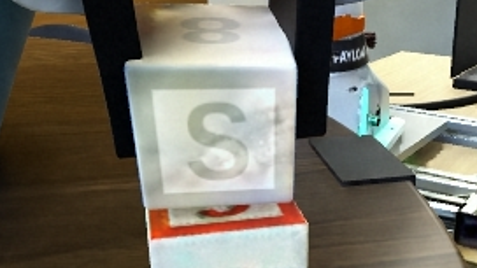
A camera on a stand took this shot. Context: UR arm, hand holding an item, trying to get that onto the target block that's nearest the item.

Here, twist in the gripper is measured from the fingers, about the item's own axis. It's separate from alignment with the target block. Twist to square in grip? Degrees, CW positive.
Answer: -8°
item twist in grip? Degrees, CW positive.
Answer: +8°
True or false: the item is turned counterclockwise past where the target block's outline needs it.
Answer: False
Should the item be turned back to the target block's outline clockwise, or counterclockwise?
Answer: counterclockwise
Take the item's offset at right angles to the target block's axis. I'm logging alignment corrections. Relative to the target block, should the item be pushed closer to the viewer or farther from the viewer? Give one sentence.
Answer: It should be pushed closer to the viewer.
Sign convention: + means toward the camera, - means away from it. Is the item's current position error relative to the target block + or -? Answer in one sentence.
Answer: The error is -.
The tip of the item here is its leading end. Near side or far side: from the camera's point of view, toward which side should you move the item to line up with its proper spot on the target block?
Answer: Near side
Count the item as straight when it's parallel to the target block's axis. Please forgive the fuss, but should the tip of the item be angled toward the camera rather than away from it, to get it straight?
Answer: Yes
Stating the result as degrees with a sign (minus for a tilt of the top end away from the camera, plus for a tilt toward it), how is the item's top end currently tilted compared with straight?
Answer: +14°
